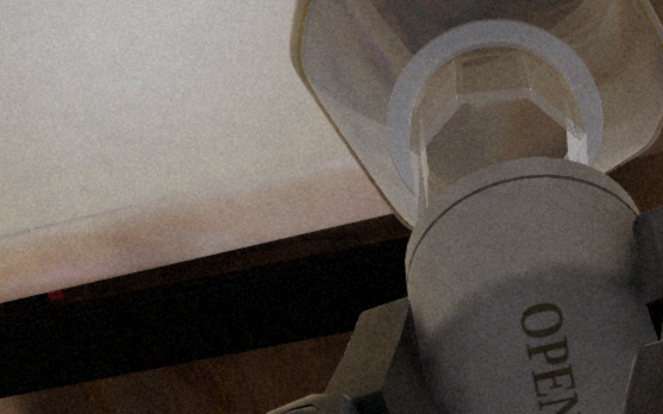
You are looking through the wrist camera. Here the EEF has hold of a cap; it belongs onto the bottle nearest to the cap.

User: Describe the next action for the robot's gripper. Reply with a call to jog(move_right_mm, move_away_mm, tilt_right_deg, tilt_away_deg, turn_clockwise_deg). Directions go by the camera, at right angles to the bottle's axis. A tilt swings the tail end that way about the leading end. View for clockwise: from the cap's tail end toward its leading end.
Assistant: jog(-1.9, -5.4, -3, -14, 0)
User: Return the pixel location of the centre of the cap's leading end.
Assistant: (525, 257)
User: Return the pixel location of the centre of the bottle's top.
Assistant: (500, 176)
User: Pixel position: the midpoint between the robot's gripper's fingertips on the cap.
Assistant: (549, 326)
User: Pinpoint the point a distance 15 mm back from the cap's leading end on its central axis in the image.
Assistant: (542, 334)
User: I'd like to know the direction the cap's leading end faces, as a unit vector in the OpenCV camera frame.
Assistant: [-0.11, -0.67, 0.74]
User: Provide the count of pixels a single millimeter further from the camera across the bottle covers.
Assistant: 6.8
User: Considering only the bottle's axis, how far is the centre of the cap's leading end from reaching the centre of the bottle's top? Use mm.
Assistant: 16 mm
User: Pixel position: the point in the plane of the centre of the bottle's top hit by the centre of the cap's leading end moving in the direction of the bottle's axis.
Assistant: (518, 210)
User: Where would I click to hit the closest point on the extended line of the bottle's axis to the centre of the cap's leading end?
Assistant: (505, 221)
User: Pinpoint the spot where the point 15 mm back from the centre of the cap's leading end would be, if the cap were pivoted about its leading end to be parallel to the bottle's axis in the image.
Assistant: (533, 311)
